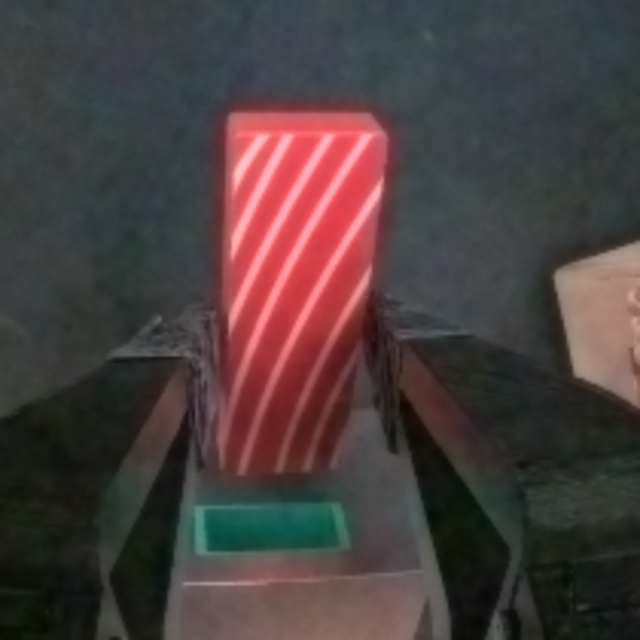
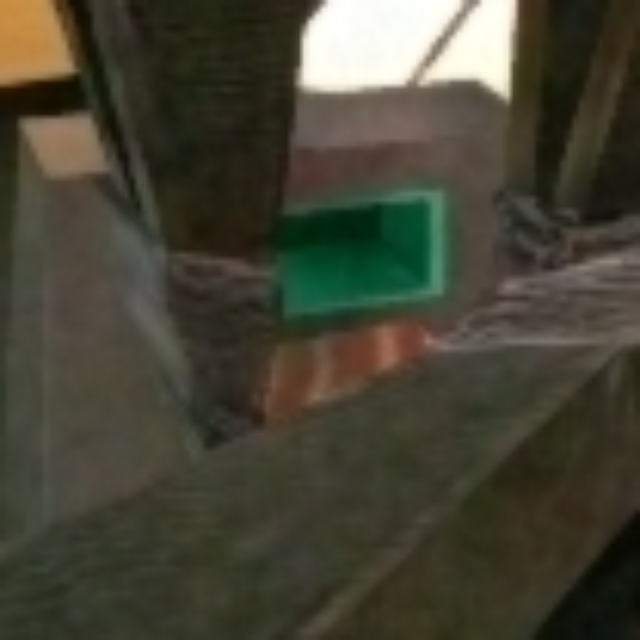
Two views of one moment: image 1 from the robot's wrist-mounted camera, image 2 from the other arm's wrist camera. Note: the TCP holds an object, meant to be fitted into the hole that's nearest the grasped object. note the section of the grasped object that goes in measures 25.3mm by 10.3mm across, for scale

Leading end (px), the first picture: [278, 457]
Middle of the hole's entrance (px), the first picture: [271, 528]
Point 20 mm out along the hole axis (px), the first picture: [277, 458]
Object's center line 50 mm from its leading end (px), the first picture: [296, 255]
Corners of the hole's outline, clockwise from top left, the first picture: [204, 509], [331, 505], [340, 546], [206, 552]
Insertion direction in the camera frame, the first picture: [-0.04, 0.91, 0.41]
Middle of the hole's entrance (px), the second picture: [319, 257]
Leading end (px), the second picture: [313, 378]
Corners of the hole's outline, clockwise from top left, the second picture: [206, 223], [428, 197], [428, 289], [205, 320]
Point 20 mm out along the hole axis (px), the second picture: [351, 296]
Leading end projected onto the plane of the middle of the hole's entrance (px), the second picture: [300, 359]
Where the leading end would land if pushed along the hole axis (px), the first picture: [275, 485]
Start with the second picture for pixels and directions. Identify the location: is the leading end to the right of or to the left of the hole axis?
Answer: Left
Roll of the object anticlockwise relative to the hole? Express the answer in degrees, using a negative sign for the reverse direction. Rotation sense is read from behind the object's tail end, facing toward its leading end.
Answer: +2
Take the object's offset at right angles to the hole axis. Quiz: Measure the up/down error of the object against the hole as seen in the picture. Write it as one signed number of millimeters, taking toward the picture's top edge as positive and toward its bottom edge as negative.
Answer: -12.8 mm
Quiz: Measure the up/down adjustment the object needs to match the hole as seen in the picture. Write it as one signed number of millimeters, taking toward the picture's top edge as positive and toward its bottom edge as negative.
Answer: +12.8 mm
